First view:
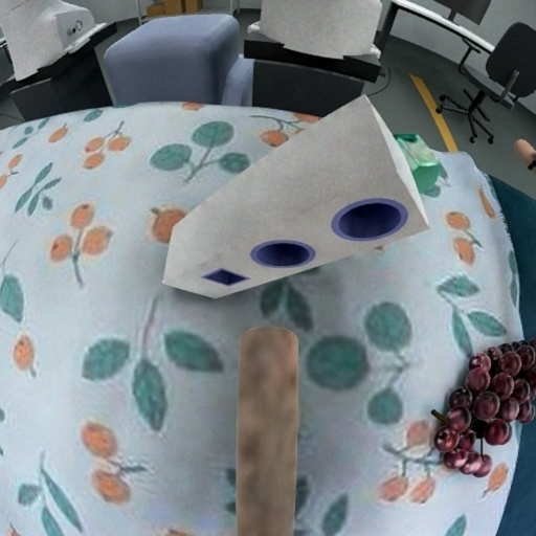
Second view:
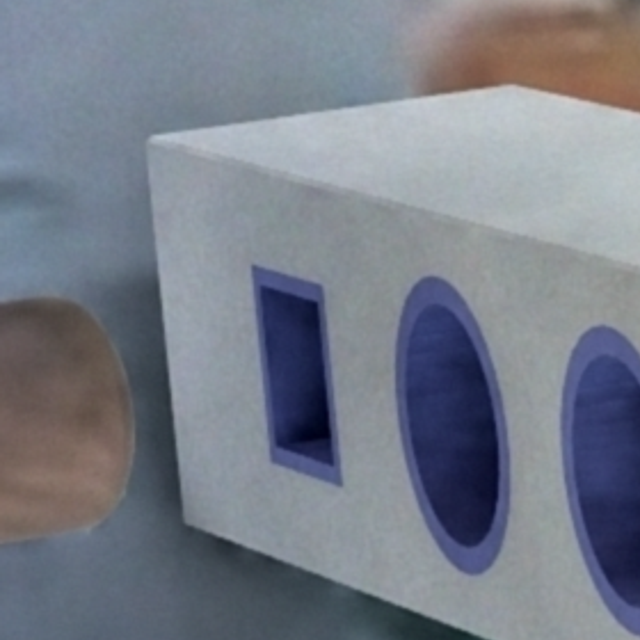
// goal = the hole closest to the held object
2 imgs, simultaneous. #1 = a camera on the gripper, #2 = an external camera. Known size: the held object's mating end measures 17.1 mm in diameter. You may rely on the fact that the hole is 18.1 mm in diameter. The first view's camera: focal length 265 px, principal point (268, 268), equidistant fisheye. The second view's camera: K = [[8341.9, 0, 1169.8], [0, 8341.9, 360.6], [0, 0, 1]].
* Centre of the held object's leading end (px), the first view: (269, 326)
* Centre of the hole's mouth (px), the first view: (283, 255)
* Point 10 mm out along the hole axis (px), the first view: (283, 283)
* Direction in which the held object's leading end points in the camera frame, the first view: [0.02, -0.92, 0.39]
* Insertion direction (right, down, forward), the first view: [0.02, -0.92, 0.39]
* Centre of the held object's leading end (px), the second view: (120, 403)
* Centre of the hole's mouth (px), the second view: (451, 425)
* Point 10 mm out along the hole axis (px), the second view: (324, 446)
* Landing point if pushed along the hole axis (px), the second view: (440, 353)
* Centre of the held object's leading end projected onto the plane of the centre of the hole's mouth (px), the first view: (270, 251)
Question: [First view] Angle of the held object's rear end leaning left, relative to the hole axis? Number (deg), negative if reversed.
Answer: 0.2
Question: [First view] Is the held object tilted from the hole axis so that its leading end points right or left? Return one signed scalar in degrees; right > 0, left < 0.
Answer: 0.2
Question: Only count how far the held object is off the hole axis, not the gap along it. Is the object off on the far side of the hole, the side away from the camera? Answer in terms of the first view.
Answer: No
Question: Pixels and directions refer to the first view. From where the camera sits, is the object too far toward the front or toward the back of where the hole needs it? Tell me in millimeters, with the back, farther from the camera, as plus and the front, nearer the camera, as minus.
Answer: -3.3 mm
